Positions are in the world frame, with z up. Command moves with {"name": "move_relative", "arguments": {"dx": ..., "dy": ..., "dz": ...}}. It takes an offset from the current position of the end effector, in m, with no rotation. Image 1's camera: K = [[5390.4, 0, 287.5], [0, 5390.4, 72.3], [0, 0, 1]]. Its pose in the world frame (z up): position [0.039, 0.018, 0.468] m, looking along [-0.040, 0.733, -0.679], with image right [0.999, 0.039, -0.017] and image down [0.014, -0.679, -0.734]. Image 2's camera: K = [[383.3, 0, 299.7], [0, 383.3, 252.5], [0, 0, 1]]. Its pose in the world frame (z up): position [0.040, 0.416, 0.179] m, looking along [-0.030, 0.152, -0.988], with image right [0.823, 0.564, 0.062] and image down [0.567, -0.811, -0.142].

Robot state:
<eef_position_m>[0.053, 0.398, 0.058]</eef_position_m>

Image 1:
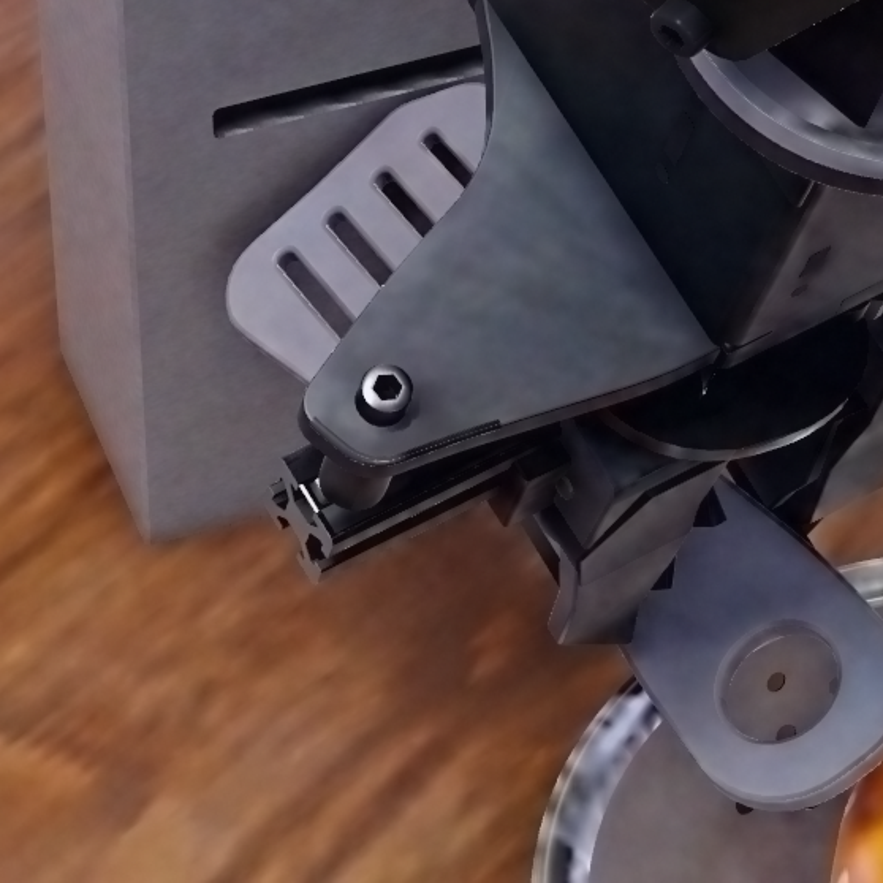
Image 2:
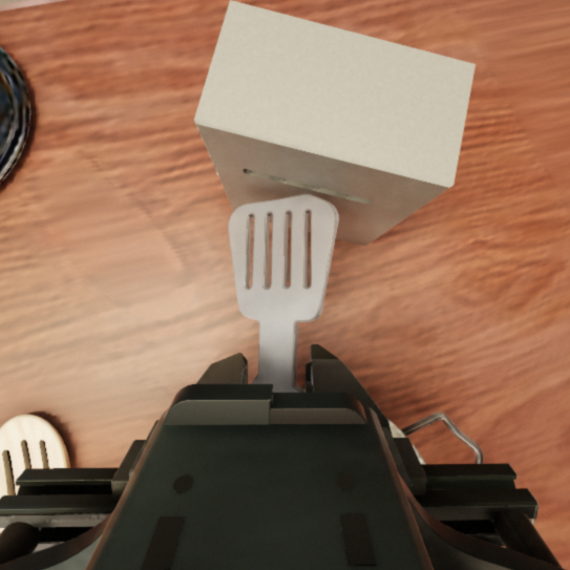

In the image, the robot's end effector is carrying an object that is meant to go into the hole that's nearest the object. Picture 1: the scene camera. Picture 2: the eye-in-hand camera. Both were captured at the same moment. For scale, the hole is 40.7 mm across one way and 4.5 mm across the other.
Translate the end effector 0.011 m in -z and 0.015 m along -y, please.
{"name": "move_relative", "arguments": {"dx": 0.000, "dy": -0.015, "dz": -0.011}}

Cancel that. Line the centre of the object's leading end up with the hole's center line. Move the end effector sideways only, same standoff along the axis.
{"name": "move_relative", "arguments": {"dx": 0.007, "dy": 0.003, "dz": 0.008}}
